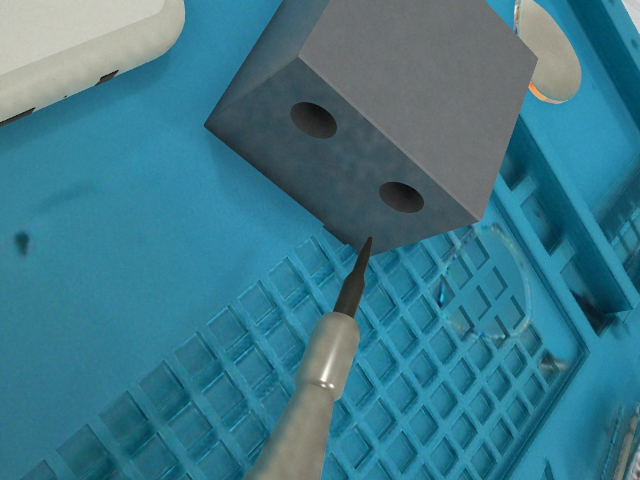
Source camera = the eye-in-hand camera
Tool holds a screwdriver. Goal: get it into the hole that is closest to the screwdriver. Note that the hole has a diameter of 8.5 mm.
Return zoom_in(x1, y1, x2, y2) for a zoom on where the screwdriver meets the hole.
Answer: zoom_in(240, 120, 500, 380)
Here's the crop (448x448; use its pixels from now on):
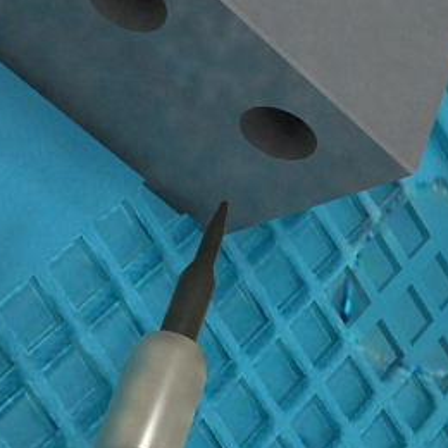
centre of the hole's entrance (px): (277, 133)
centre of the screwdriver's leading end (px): (224, 203)
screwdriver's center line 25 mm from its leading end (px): (150, 413)
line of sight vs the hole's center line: 55°
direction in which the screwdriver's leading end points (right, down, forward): [0.31, -0.76, 0.57]
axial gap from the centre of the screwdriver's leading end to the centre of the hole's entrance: 8.9 mm
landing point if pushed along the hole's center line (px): (254, 136)
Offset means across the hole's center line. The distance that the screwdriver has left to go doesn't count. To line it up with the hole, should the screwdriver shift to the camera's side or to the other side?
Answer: the camera's side
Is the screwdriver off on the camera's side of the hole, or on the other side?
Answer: the other side
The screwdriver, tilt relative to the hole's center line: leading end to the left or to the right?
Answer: left
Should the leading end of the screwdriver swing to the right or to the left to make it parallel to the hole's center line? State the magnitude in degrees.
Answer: right, 3°
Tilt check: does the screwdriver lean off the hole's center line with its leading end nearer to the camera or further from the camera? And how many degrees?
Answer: further, 5°
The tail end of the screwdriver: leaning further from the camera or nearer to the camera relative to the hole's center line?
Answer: nearer
